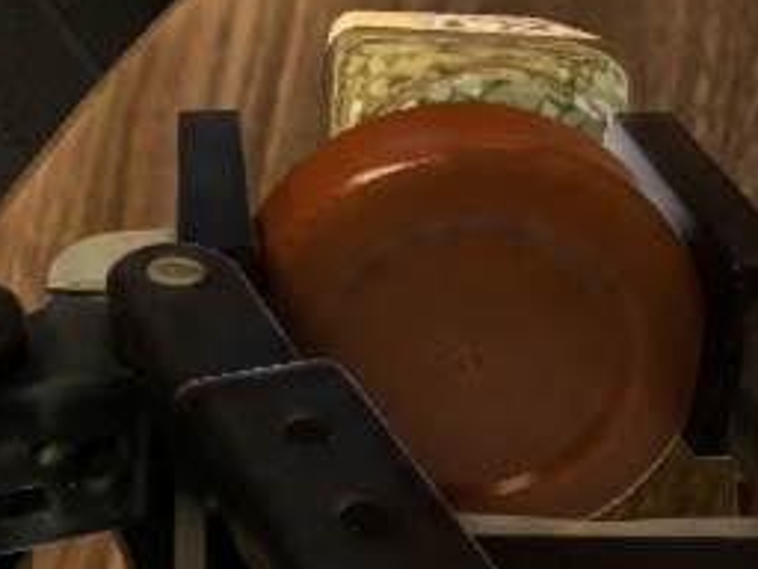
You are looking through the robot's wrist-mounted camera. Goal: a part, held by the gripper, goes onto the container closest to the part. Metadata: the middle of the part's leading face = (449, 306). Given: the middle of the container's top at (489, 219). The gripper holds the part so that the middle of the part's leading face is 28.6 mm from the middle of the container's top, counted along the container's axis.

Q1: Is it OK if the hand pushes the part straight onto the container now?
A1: No. Swing the part's back end 6° left and 14° toward the top of the picture, pivoting on its leading end. Shift the part 7 mm right and 4 mm toward the top of the picture. Then push it straight on.

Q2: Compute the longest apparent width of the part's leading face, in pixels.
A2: 448

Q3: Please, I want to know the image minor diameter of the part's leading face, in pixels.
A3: 389

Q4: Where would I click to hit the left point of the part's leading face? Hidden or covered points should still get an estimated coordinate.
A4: (228, 308)

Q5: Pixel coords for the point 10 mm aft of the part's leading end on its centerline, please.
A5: (466, 355)

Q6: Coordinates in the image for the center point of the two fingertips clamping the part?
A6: (411, 181)

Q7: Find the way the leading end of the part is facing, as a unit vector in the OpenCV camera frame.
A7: [0.04, -0.33, 0.94]

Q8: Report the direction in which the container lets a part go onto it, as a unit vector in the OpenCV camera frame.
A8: [0.14, -0.09, 0.99]

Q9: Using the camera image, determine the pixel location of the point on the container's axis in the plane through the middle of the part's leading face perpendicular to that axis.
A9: (519, 268)

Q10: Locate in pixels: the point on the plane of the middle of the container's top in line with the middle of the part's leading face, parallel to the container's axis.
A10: (431, 251)
